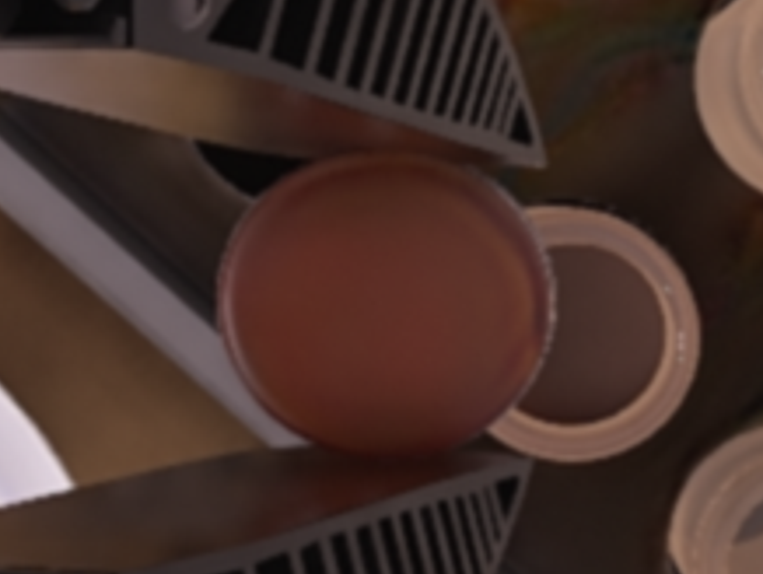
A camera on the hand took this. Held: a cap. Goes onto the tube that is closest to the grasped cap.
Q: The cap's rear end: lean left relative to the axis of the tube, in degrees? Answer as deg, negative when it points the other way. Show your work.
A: Leading end at (398, 299)
10 mm back along its center line: (391, 303)
If it were straight, that would be at (392, 304)
The difference has a component of 1.2 px left
At about 11.03 px/mm, that's 1.2 / 11.03 = 0.1 mm
Its rear end leans asin(0.1 / 10) = 1° that way, so its leading end points right
So: +1
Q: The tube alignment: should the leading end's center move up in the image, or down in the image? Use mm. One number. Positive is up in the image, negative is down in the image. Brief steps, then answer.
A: Leading end at (398, 299), tube at (576, 341)
Gap along the axis ≈ 6.0 mm
Pushed straight on, it lands at (401, 296)
Its miss has a component of 48.4 px up in the image
Scale that way ≈ 9.35 px/mm
Offset = 48.4 / 9.35 = 5.2 mm
So: -5.2
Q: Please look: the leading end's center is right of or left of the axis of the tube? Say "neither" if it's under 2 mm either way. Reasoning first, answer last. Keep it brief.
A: Leading end at (398, 299), tube at (576, 341)
Gap along the axis ≈ 6.0 mm
Pushed straight on, it lands at (401, 296)
Its miss has a component of 173.4 px left
Scale that way ≈ 9.84 px/mm
Offset = 173.4 / 9.84 = 17.6 mm
So: Left
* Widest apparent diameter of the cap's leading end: 324 px
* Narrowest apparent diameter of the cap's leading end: 302 px
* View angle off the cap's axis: 4°
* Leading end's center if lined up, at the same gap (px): (578, 345)
